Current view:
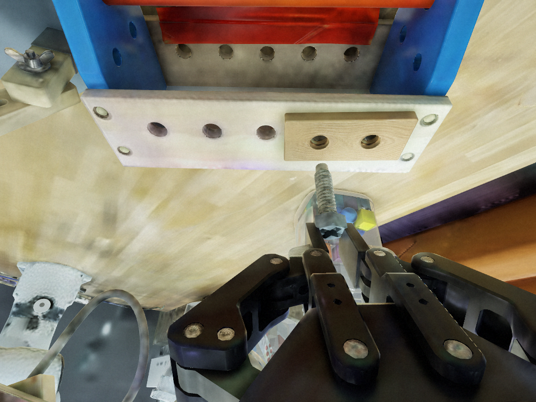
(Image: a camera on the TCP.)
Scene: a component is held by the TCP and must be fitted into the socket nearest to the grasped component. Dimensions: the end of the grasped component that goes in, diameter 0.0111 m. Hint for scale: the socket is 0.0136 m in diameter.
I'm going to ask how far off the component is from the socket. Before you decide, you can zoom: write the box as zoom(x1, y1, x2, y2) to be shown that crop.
zoom(270, 120, 390, 240)
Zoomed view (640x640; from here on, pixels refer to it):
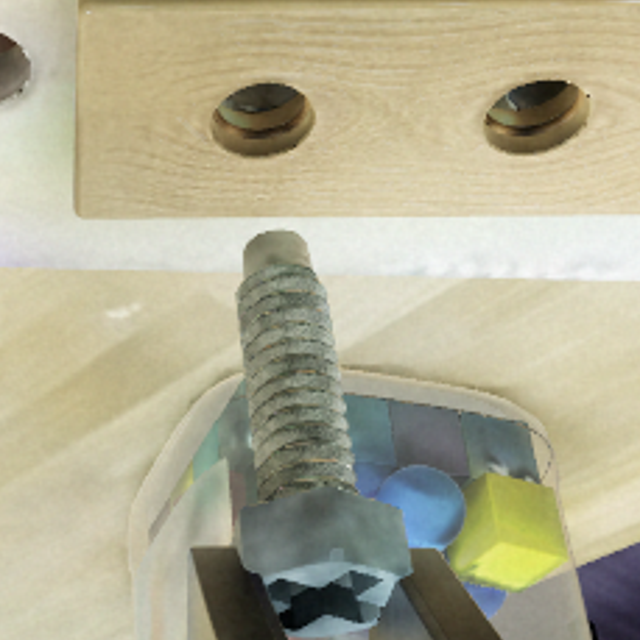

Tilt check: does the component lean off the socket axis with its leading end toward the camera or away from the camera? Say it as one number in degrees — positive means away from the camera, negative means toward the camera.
-1

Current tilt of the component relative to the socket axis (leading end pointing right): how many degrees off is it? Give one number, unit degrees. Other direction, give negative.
-1

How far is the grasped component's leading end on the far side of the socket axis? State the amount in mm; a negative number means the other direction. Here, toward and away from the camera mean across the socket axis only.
+2

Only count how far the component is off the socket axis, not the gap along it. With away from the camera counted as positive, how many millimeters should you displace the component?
-2 mm
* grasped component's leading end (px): x=274, y=248
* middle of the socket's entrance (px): x=262, y=122
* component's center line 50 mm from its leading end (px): x=320, y=595
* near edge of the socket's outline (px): x=258, y=85
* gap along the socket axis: 20 mm
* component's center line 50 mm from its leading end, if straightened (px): x=312, y=592
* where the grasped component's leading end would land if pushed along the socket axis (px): x=262, y=134
